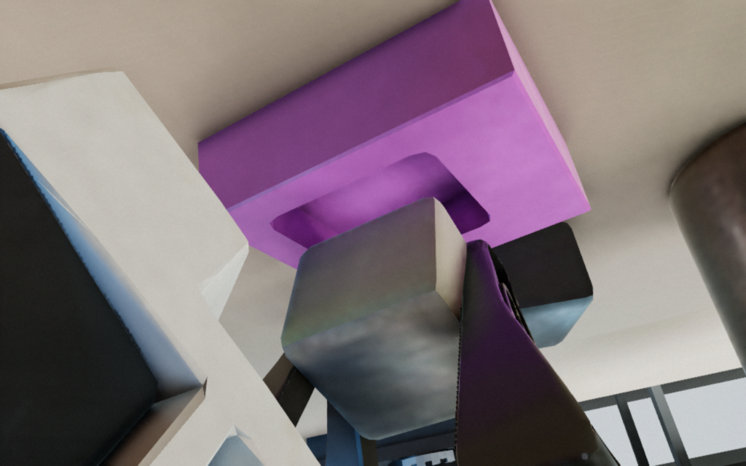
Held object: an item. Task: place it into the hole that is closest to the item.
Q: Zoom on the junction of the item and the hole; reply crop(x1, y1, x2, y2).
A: crop(190, 100, 550, 460)
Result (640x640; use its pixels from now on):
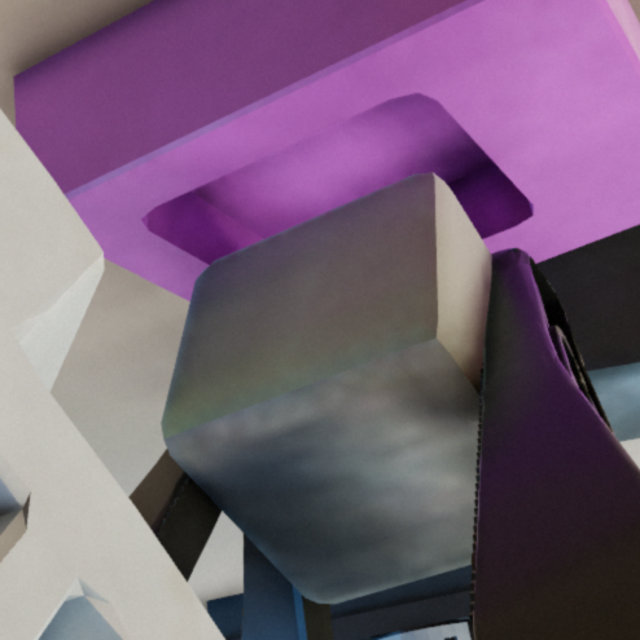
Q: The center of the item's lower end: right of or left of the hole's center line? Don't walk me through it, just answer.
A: Right
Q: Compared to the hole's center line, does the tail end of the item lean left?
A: Yes
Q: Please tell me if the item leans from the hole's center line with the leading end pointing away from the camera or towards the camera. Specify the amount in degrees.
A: Away, 26 deg
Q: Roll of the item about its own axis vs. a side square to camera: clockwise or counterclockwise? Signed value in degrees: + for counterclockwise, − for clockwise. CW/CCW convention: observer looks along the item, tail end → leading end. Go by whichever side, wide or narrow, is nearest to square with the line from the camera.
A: +30
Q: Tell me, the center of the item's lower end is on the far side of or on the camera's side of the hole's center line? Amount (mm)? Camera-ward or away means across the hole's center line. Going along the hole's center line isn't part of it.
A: Far side, 9.2 mm
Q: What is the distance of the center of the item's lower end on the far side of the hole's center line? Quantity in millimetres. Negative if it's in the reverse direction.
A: +9.2
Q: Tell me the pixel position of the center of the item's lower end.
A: [377, 305]
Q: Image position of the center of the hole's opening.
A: [348, 217]
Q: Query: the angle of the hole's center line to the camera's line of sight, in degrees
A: 61 deg
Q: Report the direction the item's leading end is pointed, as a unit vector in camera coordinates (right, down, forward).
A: [0.06, -0.61, 0.79]
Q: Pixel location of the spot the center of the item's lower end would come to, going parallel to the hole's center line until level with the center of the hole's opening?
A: [364, 243]
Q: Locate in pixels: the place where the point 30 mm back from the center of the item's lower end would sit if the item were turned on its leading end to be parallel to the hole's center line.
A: [419, 504]
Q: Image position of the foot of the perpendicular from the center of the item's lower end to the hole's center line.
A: [361, 281]
